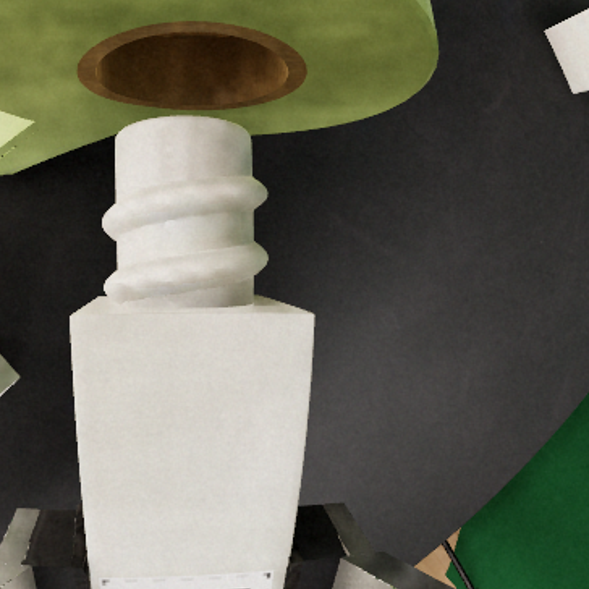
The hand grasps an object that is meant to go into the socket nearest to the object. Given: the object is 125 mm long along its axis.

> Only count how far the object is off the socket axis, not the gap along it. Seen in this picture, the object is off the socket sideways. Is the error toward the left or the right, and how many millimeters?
Toward the left, 1.5 mm
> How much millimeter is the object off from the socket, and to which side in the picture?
1.5 mm to the left
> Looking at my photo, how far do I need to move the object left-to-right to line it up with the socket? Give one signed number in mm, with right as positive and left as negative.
+1.5 mm
